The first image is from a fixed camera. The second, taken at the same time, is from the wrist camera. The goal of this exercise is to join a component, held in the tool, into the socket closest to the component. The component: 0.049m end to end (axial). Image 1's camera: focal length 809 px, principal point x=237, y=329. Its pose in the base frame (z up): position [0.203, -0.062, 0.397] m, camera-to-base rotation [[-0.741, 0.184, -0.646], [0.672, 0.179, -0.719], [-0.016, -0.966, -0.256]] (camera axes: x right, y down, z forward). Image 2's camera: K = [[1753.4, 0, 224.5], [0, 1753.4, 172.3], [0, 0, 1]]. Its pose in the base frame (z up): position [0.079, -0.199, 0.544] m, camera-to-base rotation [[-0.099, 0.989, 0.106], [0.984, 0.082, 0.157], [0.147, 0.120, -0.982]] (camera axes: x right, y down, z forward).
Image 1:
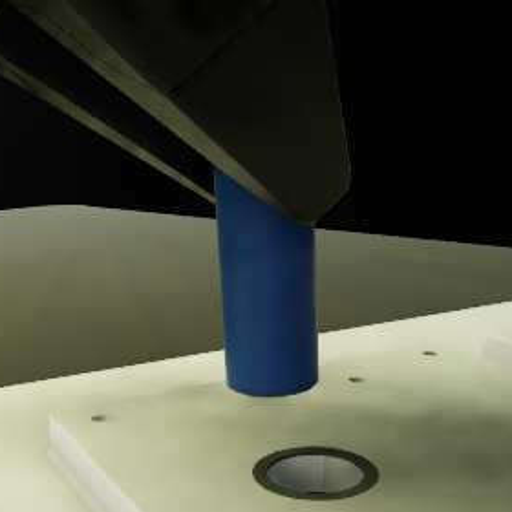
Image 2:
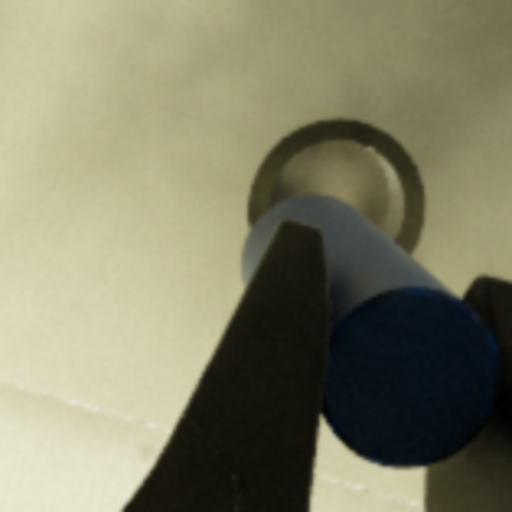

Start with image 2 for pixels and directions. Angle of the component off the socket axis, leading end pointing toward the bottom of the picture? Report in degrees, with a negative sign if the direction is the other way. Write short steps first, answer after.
Leading end at x=310, y=263
30 mm back along its center line: x=365, y=326
If it were straight, that would be at x=370, y=316
The difference has a component of 10.2 px toward the bottom of the picture
At about 10.18 px/mm, that's 10.2 / 10.18 = 1.0 mm
Its back end leans asin(1.0 / 30) = 2° that way, so its leading end points toward the top of the picture
=> -2
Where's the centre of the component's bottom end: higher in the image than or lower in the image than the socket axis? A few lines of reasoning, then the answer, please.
Leading end at x=310, y=263, socket at x=337, y=209
Gap along the axis ≈ 16.2 mm
Pushed straight in, it lands at x=284, y=240
Its miss has a component of 30.2 px toward the bottom of the picture
Scale that way ≈ 8.07 px/mm
Offset = 30.2 / 8.07 = 3.7 mm
=> lower
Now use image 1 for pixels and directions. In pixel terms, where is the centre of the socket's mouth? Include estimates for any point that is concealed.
x=315, y=471
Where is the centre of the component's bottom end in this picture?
x=272, y=382
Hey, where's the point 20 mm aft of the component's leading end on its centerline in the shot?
x=267, y=269
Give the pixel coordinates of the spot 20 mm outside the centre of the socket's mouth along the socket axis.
x=316, y=363
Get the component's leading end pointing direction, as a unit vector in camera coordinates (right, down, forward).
[0.05, 0.96, 0.27]
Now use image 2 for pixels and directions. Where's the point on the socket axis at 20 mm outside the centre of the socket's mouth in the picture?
x=375, y=234
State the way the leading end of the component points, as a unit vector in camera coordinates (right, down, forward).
[-0.13, -0.15, 0.98]
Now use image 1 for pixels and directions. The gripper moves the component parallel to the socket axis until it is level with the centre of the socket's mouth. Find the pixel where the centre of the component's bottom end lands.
x=273, y=468
